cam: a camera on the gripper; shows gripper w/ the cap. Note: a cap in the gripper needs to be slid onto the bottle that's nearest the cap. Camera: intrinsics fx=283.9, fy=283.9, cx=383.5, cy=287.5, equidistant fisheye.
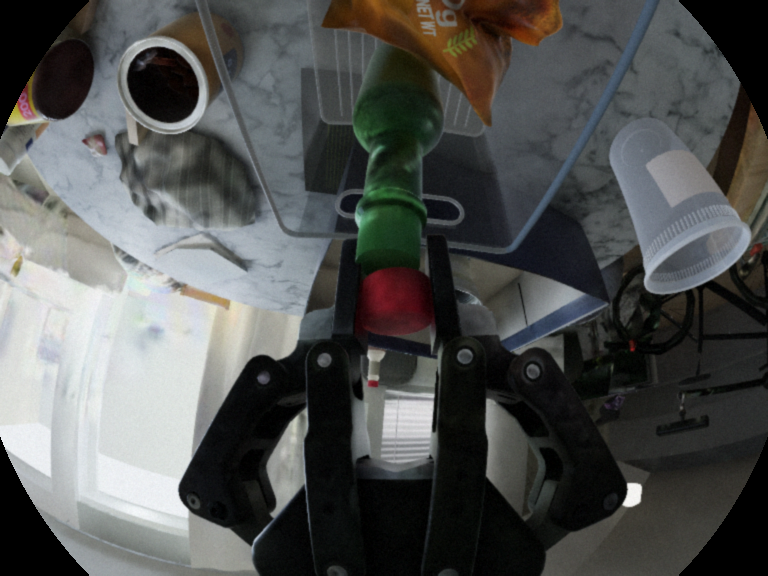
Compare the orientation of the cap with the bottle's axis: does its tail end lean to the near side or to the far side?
near side
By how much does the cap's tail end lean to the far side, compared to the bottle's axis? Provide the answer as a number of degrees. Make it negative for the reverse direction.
-6
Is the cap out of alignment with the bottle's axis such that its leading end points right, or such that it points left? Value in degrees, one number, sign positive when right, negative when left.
-5
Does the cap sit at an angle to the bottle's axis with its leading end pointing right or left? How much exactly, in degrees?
left, 5°
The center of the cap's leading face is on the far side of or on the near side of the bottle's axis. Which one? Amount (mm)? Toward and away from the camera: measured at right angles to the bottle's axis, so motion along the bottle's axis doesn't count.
far side, 7.8 mm
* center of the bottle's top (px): (387, 266)
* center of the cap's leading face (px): (396, 286)
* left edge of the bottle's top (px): (354, 264)
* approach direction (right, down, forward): [0.07, -0.91, 0.42]
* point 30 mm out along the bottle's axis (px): (380, 358)
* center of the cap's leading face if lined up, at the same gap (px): (386, 275)
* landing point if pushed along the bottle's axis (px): (396, 277)
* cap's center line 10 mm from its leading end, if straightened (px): (394, 313)
